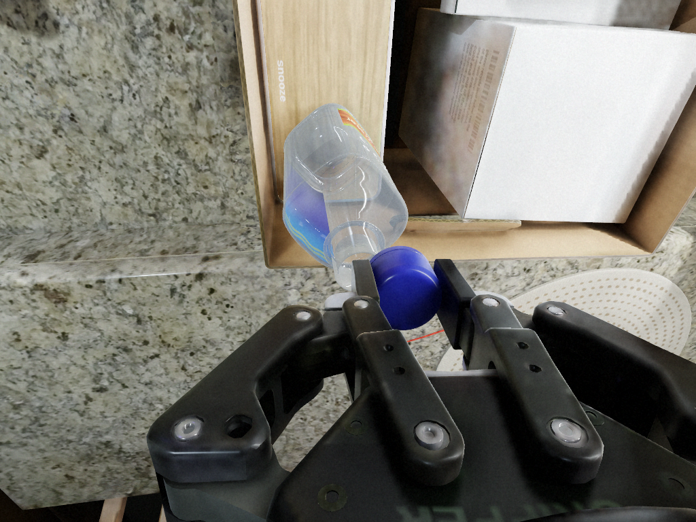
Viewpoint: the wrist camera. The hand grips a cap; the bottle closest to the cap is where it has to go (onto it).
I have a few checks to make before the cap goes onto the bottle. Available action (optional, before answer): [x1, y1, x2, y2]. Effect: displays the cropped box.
[260, 190, 470, 400]
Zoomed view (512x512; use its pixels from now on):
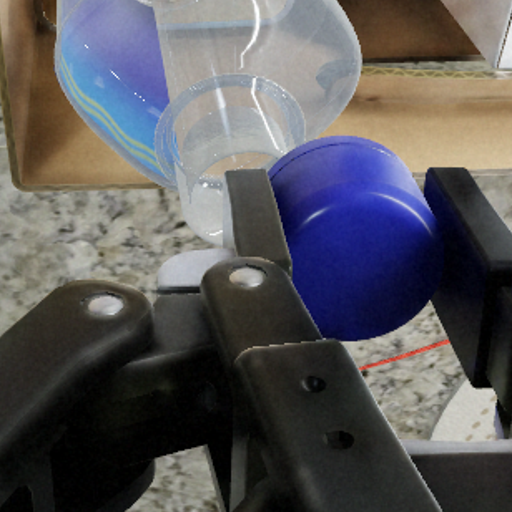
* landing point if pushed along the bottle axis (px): (320, 172)
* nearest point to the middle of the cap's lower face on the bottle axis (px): (256, 239)
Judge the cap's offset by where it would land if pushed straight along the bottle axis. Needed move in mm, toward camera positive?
-0.7 mm
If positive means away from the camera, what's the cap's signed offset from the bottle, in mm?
-0.7 mm
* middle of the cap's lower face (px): (335, 211)
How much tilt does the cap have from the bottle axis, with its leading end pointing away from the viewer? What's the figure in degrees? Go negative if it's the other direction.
+12
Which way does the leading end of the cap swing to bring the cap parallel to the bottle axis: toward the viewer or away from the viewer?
toward
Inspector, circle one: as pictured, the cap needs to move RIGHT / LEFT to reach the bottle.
Left
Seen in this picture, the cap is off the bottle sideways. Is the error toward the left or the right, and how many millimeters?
Toward the right, 15.4 mm
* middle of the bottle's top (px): (245, 198)
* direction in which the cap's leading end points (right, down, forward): [-0.05, -0.41, 0.91]
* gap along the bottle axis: 12.5 mm
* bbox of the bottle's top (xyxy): [181, 145, 309, 247]
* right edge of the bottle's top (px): (308, 179)
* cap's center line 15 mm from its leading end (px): (350, 251)
